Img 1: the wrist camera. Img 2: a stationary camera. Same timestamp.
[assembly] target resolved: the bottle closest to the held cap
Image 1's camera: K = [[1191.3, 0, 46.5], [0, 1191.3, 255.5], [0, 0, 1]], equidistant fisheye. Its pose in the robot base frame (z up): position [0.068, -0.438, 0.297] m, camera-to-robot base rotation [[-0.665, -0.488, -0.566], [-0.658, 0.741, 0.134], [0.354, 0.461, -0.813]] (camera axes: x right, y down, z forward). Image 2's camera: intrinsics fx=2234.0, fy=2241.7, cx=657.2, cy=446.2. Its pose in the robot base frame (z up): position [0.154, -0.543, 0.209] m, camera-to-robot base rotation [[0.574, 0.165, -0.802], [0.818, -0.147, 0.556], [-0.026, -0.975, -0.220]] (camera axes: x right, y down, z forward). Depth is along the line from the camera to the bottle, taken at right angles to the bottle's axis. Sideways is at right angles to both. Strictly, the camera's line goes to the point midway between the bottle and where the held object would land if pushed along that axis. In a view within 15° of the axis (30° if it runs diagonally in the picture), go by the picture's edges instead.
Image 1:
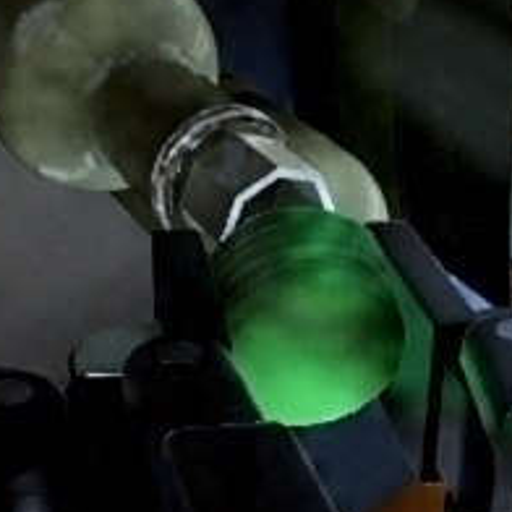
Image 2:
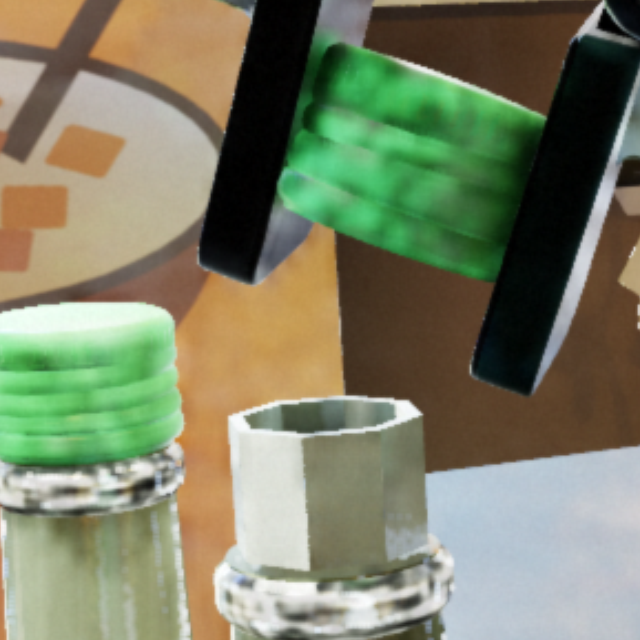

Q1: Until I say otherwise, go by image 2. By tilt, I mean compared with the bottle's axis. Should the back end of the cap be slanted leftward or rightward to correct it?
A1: It should be slanted leftward.

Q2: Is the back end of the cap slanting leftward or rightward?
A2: It slants rightward.

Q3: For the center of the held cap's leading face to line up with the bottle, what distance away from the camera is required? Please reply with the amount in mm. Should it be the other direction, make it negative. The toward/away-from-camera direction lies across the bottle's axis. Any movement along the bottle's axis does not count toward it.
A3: +6.5

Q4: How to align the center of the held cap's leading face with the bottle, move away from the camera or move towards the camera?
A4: away

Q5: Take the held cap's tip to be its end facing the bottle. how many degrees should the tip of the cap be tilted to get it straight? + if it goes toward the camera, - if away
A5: -3°

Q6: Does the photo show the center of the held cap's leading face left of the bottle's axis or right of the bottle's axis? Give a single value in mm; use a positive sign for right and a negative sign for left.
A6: +7.9

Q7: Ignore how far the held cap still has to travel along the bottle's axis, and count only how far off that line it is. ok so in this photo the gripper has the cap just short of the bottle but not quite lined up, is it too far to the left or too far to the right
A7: too far to the right
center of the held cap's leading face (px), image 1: [290, 275]
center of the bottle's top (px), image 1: [279, 227]
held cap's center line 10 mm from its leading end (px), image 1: [302, 324]
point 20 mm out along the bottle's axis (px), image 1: [350, 290]
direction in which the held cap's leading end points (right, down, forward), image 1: [-0.01, -0.63, 0.77]
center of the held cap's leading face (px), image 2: [392, 244]
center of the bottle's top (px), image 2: [324, 415]
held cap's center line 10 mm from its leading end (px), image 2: [425, 150]
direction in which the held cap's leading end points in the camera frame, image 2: [-0.34, 0.93, 0.10]
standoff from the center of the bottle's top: 18.5 mm
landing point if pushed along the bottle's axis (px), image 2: [401, 424]
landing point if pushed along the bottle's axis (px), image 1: [226, 216]

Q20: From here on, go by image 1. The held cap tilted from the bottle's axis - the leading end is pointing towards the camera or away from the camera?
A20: away

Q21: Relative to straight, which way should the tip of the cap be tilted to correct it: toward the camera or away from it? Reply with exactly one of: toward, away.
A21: toward
